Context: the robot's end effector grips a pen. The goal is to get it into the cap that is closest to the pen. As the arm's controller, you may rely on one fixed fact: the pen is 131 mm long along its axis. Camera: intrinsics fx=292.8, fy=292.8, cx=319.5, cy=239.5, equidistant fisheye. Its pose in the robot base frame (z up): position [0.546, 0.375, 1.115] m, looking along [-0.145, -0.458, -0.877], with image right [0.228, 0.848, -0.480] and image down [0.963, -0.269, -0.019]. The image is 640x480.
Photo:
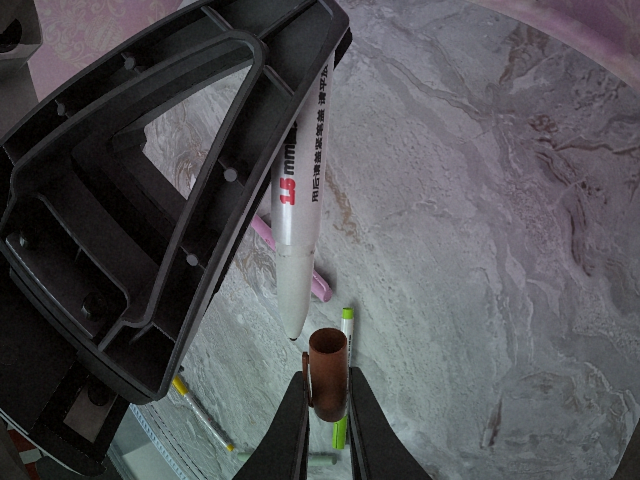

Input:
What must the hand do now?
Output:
Tilt the pen's tail end 5.8 degrees to the left, pivoting on its leading end. Shift the pen 9.5 mm to the right and 1.5 mm away from the viewer. Then guide it straight in.
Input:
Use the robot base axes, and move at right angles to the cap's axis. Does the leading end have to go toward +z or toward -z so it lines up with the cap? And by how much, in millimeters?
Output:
6.0 mm -z
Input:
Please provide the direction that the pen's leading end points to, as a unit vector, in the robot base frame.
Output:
[0.77, -0.51, -0.39]
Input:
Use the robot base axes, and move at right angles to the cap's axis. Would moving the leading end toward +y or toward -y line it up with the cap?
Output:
+y
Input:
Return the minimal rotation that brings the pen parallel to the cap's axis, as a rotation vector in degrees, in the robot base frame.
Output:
[3, 2, 4]
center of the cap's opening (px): (328, 340)
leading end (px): (293, 339)
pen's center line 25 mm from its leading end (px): (294, 261)
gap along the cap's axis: 2.9 mm
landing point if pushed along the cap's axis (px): (294, 347)
